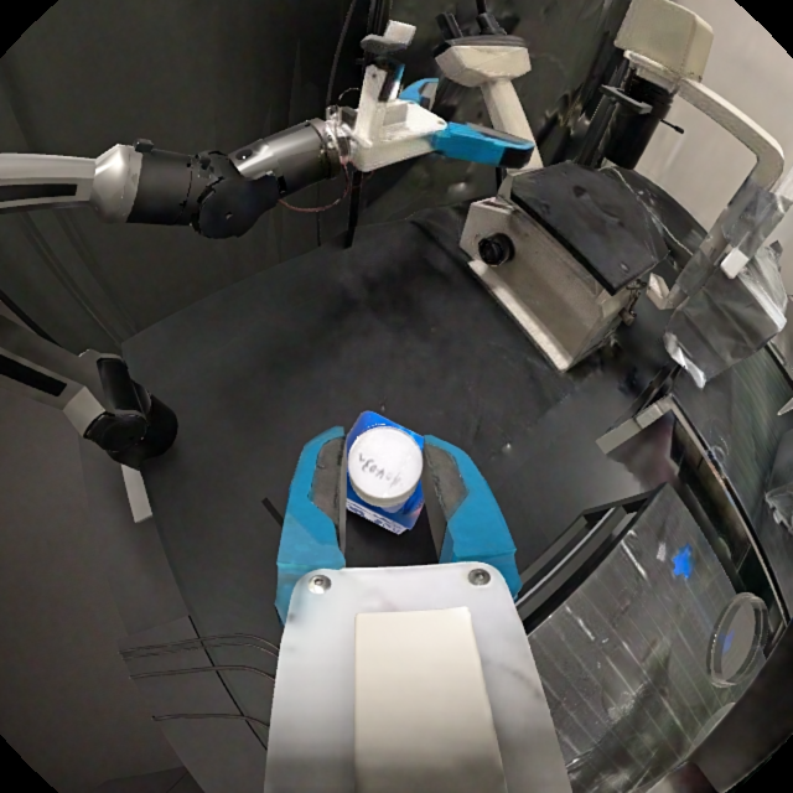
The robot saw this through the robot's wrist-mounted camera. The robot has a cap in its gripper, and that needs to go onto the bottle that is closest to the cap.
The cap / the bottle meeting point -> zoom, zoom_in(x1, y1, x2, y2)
zoom_in(300, 380, 490, 570)
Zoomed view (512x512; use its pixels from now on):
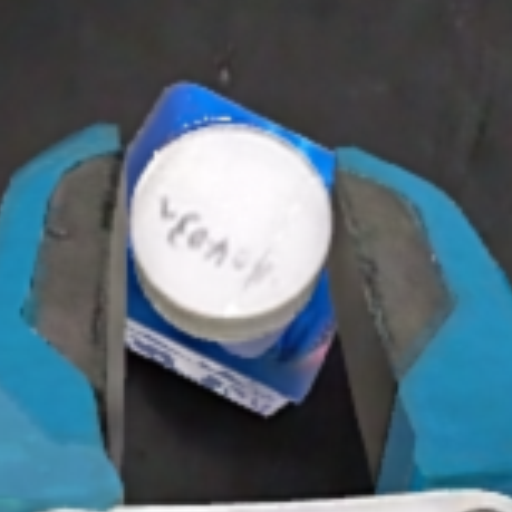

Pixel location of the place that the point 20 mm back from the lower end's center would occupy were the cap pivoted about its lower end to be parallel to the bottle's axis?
(230, 226)

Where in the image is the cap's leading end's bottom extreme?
(228, 342)

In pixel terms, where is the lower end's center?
(229, 247)

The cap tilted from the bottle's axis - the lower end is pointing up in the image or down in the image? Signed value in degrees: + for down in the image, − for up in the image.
1.2

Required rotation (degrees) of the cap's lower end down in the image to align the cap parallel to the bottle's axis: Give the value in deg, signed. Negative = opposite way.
-1.2

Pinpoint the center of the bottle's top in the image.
(220, 184)

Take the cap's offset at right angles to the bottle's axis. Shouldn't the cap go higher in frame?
Yes

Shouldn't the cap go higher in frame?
Yes

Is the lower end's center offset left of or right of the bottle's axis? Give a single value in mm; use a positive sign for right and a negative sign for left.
2.0

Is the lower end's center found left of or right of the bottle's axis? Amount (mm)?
right, 2.0 mm

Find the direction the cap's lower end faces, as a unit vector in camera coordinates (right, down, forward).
[-0.04, 0.42, 0.90]

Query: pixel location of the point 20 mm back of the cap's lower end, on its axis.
(230, 223)

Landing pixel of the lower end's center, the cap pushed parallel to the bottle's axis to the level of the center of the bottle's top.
(228, 252)
